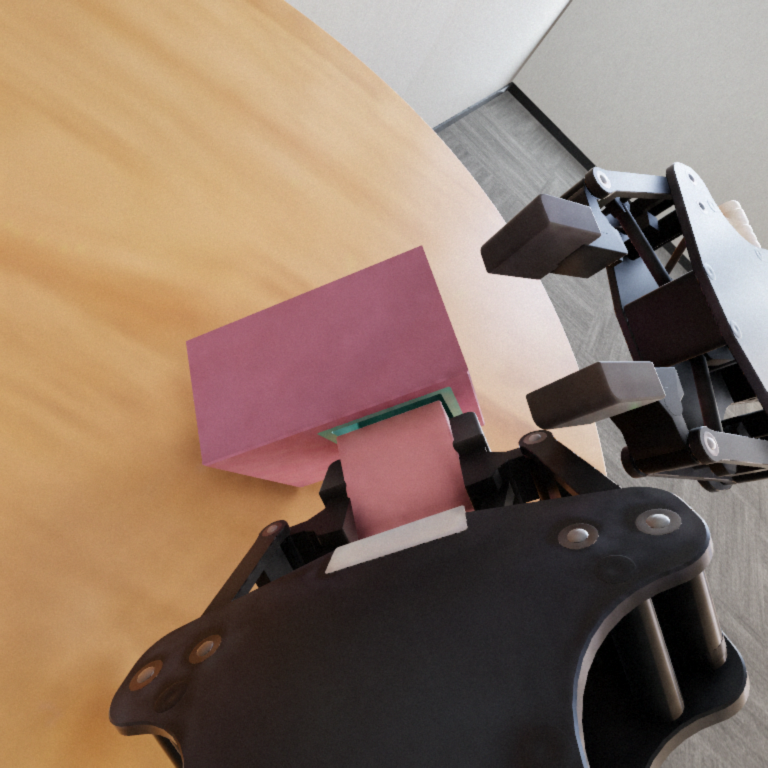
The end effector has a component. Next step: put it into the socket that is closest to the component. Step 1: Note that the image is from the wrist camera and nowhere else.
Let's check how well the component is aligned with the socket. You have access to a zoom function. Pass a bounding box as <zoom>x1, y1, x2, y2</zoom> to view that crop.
<zoom>270, 320, 530, 580</zoom>
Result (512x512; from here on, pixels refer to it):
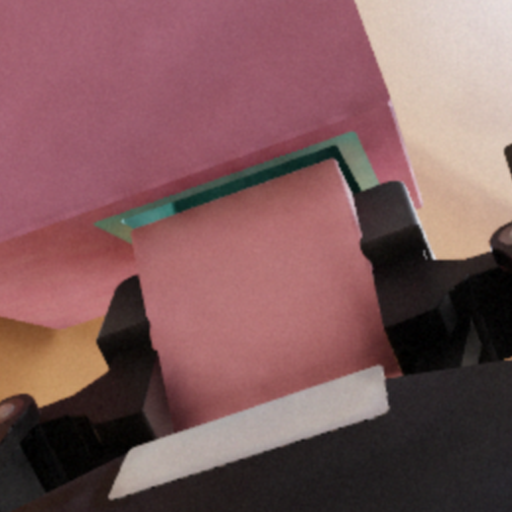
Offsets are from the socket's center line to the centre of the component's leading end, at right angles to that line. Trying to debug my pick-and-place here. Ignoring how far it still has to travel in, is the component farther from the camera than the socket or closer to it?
Closer
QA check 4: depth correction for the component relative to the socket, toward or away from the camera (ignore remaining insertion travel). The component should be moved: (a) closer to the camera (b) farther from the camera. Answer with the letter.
b
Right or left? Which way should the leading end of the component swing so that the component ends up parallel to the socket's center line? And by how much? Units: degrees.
1° left
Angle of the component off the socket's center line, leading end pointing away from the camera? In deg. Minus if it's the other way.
+10
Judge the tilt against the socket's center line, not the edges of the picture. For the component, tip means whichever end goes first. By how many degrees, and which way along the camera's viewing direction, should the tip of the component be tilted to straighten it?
10° toward the camera
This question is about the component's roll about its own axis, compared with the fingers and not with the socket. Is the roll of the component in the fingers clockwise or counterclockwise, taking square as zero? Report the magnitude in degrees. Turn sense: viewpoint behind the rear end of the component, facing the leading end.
1° clockwise
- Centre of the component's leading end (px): [259, 232]
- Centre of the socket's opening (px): [252, 208]
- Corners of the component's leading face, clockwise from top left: [128, 228], [334, 155], [371, 234], [198, 294]
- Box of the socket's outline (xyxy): [119, 144, 365, 258]
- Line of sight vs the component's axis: 65°
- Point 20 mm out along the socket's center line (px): [290, 335]
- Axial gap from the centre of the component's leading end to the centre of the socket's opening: 4.6 mm
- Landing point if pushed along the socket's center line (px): [250, 203]
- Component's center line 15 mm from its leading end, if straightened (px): [288, 329]
